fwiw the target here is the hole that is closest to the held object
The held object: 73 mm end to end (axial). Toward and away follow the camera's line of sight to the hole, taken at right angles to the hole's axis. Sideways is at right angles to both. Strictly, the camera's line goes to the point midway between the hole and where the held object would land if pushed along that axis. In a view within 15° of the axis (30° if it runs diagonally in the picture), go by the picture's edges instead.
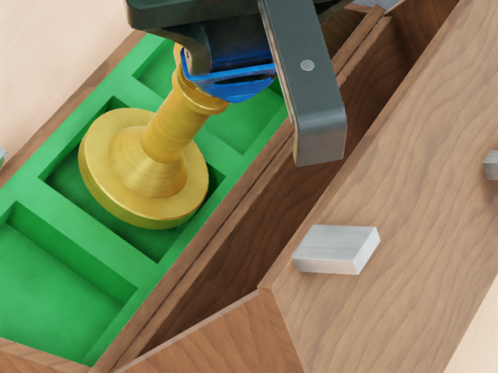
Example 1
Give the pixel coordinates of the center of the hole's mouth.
[134, 176]

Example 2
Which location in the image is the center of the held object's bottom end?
[140, 173]

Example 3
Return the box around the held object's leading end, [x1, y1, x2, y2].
[77, 118, 200, 230]

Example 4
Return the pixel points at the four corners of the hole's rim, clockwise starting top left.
[112, 94], [227, 176], [157, 264], [36, 177]

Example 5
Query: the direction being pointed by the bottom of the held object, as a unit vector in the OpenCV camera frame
[-0.45, 0.54, 0.71]

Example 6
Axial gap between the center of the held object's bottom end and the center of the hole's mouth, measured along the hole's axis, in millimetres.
2.0 mm

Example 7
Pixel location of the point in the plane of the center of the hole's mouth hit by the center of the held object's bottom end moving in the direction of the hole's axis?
[138, 176]

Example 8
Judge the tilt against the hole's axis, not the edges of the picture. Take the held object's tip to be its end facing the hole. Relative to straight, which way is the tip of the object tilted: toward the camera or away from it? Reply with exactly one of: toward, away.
toward

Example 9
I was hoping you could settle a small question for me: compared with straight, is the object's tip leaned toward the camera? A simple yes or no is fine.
Yes
